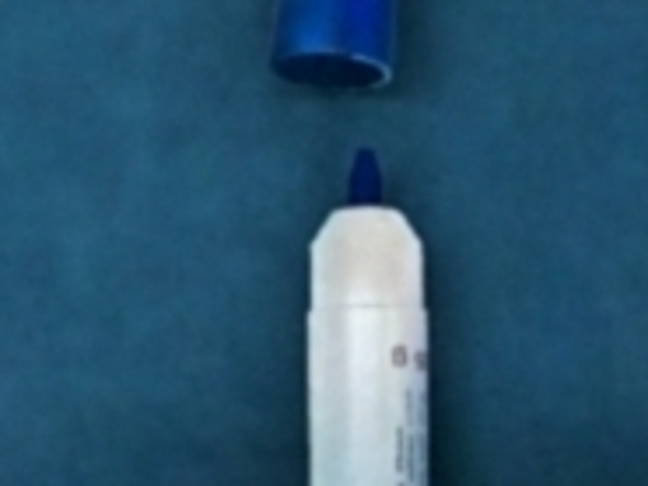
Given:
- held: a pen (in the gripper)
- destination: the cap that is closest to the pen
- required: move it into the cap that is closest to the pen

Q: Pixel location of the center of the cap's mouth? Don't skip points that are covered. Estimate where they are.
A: (329, 72)
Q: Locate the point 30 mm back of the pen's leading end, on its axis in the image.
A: (368, 392)
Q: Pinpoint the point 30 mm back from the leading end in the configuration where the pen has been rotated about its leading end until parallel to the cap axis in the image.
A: (344, 391)
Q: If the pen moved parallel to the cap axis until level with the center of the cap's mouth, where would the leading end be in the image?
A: (371, 73)
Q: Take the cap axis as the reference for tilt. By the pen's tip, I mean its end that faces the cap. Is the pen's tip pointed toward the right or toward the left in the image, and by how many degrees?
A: Toward the left, 5°
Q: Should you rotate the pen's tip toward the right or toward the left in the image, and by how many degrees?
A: Toward the right, 5°
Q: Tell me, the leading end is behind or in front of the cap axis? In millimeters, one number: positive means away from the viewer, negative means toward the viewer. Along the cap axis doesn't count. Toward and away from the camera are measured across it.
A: -0.7
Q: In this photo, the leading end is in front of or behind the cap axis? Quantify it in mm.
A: in front, 0.7 mm
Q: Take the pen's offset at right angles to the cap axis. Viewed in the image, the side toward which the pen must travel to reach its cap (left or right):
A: Left
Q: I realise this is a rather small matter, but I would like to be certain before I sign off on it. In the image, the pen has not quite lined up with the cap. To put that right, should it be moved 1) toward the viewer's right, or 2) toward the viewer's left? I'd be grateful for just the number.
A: 2
